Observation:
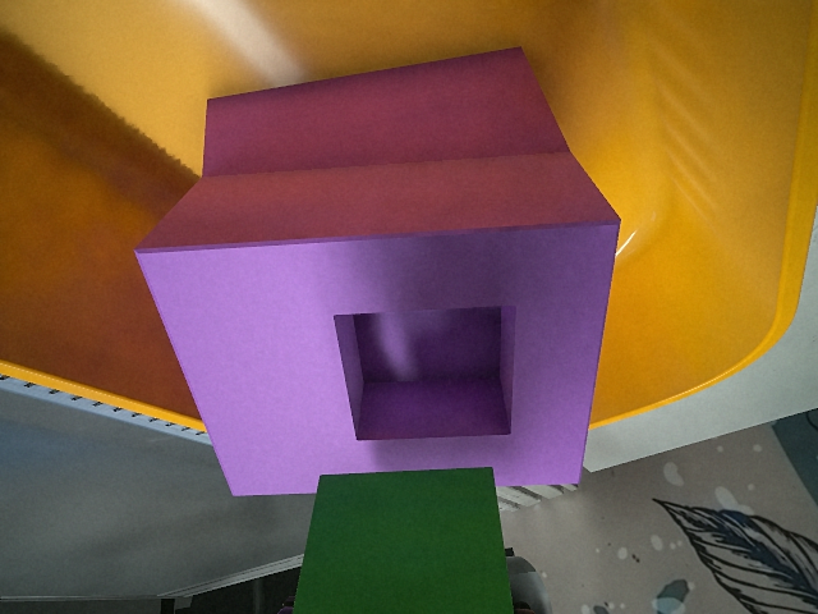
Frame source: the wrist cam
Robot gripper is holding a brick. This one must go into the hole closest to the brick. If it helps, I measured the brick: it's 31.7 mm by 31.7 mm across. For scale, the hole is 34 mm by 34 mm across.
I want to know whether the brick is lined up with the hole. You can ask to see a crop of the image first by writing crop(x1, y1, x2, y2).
crop(270, 114, 770, 614)
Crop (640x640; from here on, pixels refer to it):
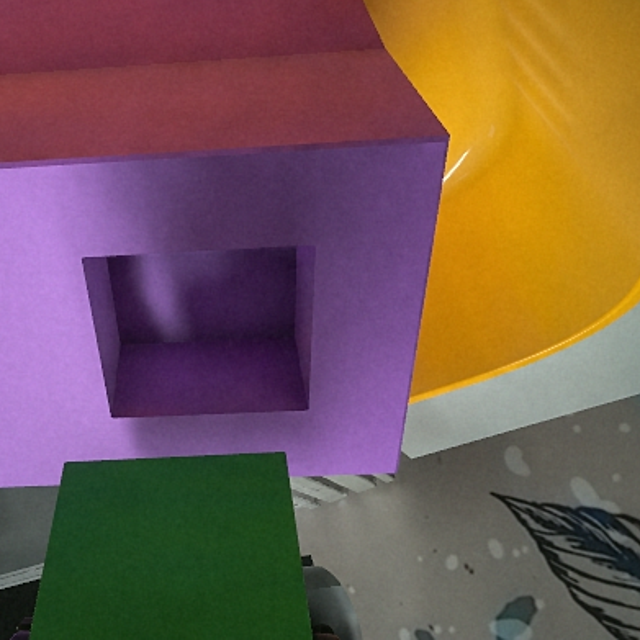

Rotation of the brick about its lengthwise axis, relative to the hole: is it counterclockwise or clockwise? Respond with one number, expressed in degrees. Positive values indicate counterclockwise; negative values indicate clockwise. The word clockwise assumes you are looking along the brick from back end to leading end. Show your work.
Across its leading end, its midline runs from (81, 530) to (286, 521)
Matched to the hole, that would run from (81, 529) to (286, 522)
So it's rolled about 1° counterclockwise
So: +1

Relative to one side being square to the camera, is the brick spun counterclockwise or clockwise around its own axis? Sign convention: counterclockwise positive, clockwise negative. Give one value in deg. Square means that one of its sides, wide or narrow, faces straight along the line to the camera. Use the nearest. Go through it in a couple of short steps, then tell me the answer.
Across its leading end, its midline runs from (81, 530) to (286, 521)
Square to the camera, that would run from (80, 523) to (286, 528)
So it's rolled about 6° counterclockwise
So: +6

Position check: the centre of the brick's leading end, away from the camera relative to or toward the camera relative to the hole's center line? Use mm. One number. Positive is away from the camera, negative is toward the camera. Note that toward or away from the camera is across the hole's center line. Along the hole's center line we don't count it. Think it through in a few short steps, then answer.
Leading end at (183, 526), hole at (203, 339)
Gap along the axis ≈ 18.2 mm
Pushed straight in, it lands at (184, 433)
Its miss has a component of 93.5 px away from the camera
Scale that way ≈ 4.29 px/mm
Offset = 93.5 / 4.29 = 21.8 mm
So: +21.8
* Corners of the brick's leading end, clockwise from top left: (63, 461), (285, 450), (287, 582), (97, 588)
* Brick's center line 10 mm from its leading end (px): (182, 588)
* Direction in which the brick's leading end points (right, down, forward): [0.02, -0.54, 0.84]
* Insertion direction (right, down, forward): [0.02, -0.56, 0.83]
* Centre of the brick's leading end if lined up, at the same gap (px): (205, 429)
